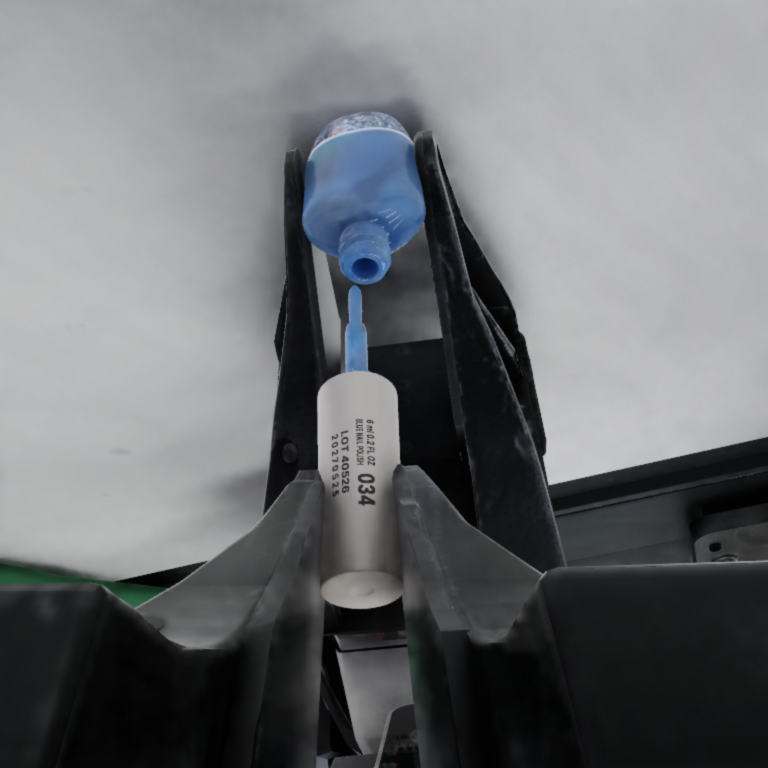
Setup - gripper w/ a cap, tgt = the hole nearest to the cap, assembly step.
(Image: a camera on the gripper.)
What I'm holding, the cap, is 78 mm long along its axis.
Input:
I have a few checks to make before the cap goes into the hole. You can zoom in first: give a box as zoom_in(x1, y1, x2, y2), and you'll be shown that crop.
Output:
zoom_in(280, 230, 430, 380)
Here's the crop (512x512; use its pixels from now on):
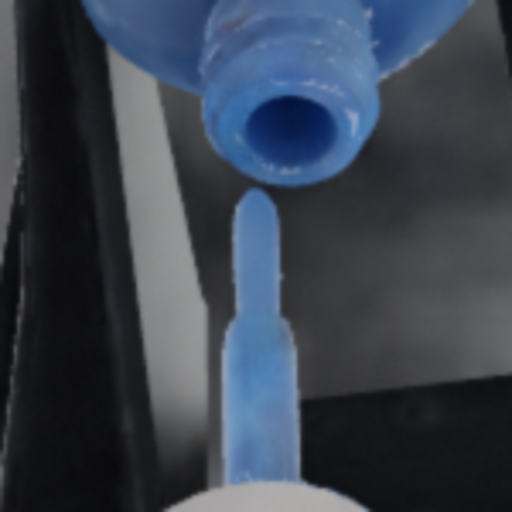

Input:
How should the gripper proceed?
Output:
Move the cap 2.6 mm to the right and 1.9 mm nearer to the camera. Then push it straight in.
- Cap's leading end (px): (255, 196)
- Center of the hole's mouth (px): (290, 131)
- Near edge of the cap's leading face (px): (254, 181)
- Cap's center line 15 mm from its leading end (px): (259, 348)
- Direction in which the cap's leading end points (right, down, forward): [-0.04, -0.75, 0.66]
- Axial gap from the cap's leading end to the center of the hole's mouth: 4.4 mm
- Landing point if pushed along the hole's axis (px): (254, 153)
